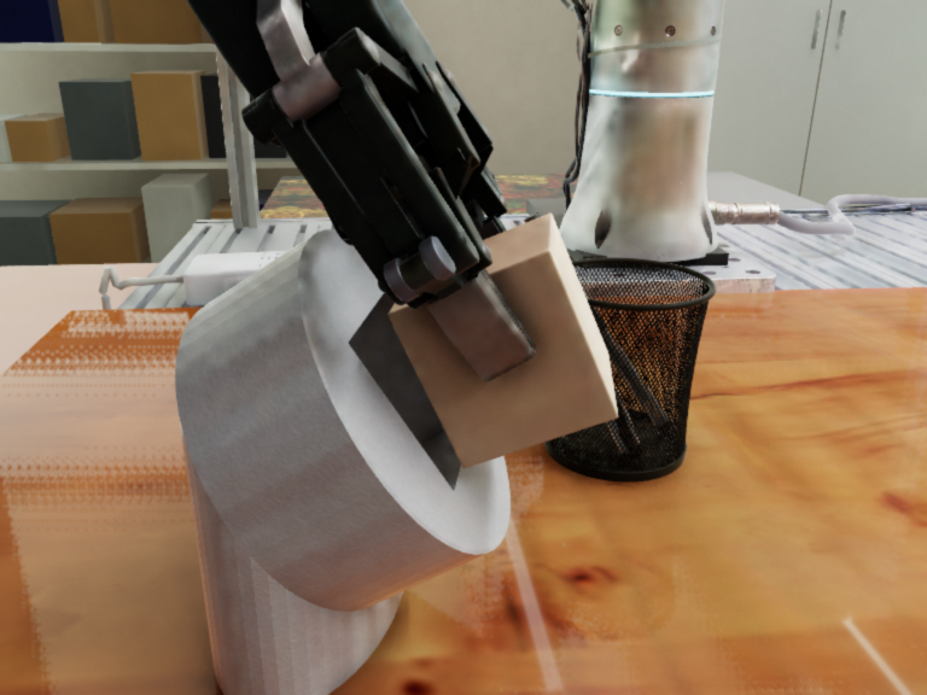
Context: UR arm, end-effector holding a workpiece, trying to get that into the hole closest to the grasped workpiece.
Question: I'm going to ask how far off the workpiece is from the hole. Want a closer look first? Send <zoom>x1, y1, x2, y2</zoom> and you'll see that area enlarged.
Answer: <zoom>300, 150, 700, 550</zoom>
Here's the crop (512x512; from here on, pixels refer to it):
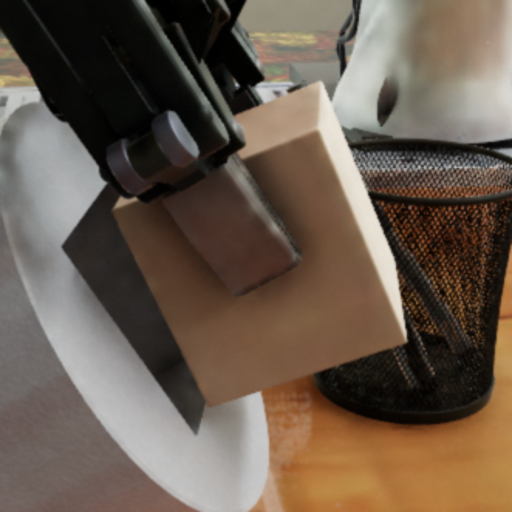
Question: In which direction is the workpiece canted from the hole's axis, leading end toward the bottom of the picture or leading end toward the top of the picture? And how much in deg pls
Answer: 8.3° up
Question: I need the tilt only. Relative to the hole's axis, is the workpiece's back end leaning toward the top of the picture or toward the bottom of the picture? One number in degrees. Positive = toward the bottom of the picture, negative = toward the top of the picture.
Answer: 8.3
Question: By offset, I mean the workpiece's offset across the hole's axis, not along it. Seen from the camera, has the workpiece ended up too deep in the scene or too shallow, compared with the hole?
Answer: Too deep
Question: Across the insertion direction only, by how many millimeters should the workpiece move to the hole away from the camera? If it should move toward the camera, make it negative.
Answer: -4 mm
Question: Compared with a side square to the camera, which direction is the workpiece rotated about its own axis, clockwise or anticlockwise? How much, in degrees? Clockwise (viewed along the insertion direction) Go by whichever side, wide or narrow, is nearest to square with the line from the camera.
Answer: 18.2° anticlockwise
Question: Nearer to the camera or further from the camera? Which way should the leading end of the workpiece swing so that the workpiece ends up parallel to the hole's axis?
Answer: further
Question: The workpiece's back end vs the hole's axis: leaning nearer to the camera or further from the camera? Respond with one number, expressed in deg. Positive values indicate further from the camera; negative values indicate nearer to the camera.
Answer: 3.0
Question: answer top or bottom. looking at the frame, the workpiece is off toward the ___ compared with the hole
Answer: top
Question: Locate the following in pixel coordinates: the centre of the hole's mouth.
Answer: [150, 299]
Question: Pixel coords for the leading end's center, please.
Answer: [176, 271]
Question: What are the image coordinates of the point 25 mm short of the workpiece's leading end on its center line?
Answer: [253, 243]
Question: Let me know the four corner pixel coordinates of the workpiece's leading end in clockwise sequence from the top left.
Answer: [147, 149], [228, 319], [208, 409], [110, 210]
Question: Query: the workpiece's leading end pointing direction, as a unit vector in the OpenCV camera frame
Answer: [-0.91, 0.34, 0.25]
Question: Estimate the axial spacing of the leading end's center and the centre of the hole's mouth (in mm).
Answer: 10
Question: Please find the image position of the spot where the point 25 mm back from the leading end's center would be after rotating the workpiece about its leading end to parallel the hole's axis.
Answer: [247, 232]
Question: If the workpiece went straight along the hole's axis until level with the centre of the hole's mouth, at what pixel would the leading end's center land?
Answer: [149, 286]
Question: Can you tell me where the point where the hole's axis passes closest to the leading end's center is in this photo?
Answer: [177, 284]
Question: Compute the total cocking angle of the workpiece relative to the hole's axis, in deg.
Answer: 8.8
